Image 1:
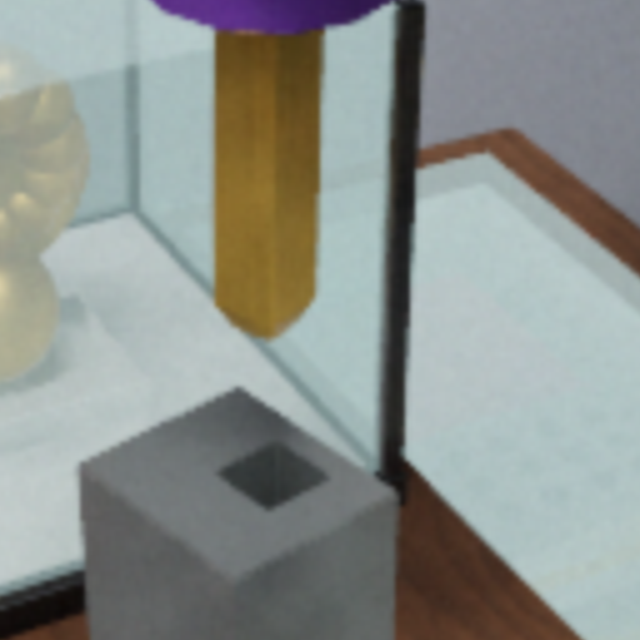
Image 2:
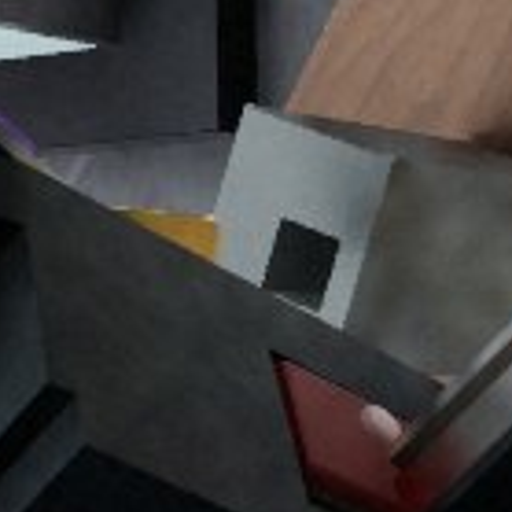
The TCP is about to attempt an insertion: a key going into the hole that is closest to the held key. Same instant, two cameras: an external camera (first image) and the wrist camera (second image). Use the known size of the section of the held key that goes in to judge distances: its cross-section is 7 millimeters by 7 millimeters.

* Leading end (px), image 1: (265, 325)
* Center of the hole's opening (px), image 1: (272, 475)
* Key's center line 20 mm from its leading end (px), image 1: (267, 134)
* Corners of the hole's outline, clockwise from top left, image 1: (213, 472), (277, 440), (332, 477), (268, 511)
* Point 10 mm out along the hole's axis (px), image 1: (272, 389)
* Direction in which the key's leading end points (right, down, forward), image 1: [-0.12, 0.79, 0.59]
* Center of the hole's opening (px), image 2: (300, 264)
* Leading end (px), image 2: (202, 250)
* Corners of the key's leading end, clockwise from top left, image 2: (182, 220), (227, 224), (222, 282), (177, 277)
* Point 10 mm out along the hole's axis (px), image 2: (245, 260)
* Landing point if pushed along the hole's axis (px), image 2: (298, 258)
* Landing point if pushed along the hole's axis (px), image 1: (265, 474)
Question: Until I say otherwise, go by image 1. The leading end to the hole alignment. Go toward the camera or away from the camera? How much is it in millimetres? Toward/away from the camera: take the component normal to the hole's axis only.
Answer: 0.2 mm toward
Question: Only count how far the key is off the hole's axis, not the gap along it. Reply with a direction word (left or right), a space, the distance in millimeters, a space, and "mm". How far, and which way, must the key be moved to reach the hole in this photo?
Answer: right 0.7 mm
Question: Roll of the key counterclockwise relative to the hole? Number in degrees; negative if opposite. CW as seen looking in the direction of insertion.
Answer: 13
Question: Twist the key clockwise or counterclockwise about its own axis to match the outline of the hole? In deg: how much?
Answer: 13° clockwise
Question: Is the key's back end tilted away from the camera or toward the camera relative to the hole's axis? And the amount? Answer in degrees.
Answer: 0°
